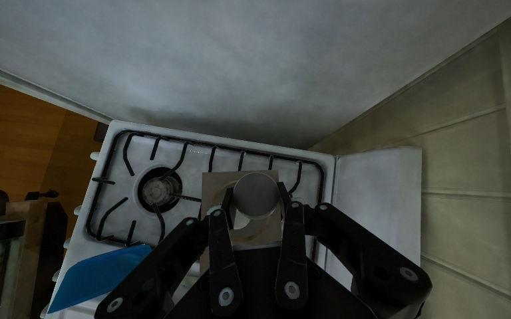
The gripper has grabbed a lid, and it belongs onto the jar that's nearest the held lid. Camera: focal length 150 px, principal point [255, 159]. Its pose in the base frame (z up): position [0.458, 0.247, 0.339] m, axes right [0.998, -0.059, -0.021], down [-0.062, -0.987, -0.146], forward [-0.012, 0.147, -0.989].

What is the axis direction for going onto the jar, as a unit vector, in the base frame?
[0.00, 0.00, -1.00]

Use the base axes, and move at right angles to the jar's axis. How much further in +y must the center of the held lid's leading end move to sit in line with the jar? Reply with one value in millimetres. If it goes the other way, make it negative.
-21

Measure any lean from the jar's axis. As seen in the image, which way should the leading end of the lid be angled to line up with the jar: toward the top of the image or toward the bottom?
top

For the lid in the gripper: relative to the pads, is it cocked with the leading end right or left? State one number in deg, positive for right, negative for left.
-1.2

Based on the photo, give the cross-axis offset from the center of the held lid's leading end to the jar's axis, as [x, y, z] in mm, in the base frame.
[-27.0, -20.8, 0.0]

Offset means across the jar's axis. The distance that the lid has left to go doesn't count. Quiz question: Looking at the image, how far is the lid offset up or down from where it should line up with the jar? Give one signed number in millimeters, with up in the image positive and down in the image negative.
+22 mm

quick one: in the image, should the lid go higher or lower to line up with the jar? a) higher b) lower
b
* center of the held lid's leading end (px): [256, 196]
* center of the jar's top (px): [235, 212]
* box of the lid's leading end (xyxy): [234, 176, 278, 219]
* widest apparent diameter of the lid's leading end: 43 px
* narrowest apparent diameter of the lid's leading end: 43 px
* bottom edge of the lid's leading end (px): [256, 220]

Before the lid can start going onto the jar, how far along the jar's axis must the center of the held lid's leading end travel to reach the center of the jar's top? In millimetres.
Unclear from nearly end-on: about 22 to 43 mm. A look from the side would help.
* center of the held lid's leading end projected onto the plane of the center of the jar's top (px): [256, 194]
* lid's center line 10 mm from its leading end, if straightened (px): [256, 197]
